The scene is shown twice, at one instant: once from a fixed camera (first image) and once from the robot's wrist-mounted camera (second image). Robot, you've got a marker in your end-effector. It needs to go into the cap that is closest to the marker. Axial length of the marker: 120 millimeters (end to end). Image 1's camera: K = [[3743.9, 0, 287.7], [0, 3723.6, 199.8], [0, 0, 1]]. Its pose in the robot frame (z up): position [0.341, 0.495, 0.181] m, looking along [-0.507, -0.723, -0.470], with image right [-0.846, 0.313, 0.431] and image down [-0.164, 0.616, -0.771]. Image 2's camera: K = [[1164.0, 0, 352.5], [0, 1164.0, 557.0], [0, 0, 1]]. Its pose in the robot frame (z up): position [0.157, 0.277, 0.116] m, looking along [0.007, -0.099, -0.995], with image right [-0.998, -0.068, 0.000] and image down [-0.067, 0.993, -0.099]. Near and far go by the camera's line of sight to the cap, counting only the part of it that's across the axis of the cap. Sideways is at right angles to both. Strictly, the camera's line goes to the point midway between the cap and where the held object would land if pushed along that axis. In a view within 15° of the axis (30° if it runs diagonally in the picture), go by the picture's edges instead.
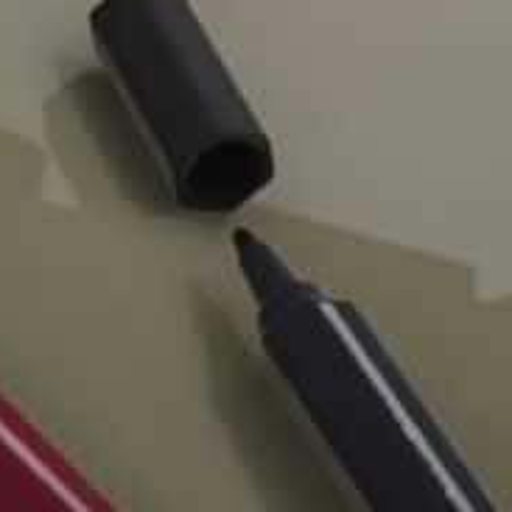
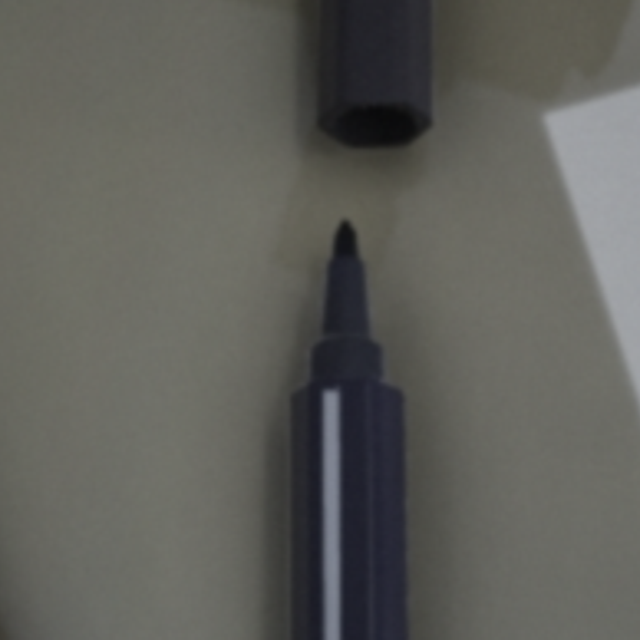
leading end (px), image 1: (236,228)
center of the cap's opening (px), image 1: (225,173)
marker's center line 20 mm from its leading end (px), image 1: (320,353)
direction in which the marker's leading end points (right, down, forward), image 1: [-0.40, -0.58, 0.71]
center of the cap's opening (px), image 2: (375,126)
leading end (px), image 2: (345,218)
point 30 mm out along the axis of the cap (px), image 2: (374,424)
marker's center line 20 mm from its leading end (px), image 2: (347,416)
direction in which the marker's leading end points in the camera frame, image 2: [-0.01, -0.99, 0.16]
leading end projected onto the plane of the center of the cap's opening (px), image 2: (345,125)
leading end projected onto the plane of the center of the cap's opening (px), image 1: (201,168)
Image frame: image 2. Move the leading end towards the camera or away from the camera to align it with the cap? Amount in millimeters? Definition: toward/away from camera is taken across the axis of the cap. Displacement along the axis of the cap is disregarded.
0.2 mm away
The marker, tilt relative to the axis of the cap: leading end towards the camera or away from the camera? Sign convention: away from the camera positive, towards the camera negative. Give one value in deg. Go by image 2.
3
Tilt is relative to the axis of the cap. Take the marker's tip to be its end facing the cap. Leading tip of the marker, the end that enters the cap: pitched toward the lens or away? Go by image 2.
Away
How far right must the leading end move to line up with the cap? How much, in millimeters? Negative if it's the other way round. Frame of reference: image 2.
2.9
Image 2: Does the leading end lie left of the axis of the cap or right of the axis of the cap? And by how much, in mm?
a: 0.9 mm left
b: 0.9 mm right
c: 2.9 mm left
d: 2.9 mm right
c
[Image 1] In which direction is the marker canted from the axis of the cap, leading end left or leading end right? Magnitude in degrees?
3° left
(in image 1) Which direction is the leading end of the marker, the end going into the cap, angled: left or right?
left
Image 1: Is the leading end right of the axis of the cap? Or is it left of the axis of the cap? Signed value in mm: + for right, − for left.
-1.8
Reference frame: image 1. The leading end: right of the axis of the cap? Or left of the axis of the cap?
left
